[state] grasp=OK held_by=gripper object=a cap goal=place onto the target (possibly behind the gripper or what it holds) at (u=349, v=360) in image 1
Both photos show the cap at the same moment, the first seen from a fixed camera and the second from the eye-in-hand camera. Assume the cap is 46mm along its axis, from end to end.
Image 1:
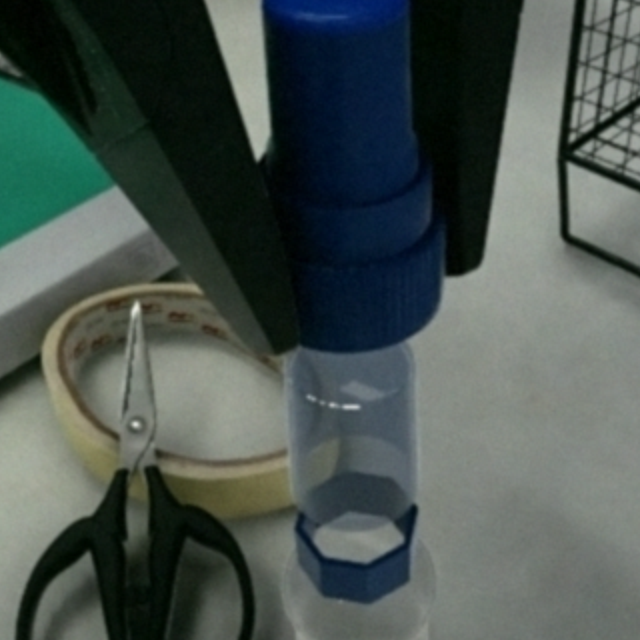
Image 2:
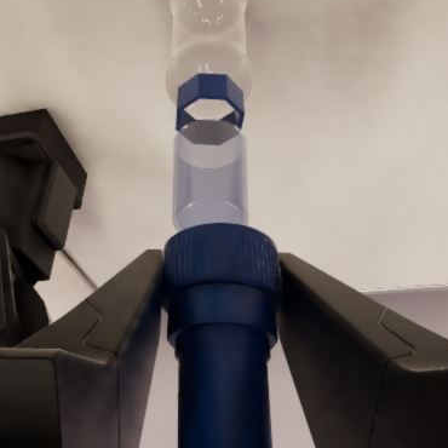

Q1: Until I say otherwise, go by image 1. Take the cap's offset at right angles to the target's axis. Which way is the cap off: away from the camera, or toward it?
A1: away
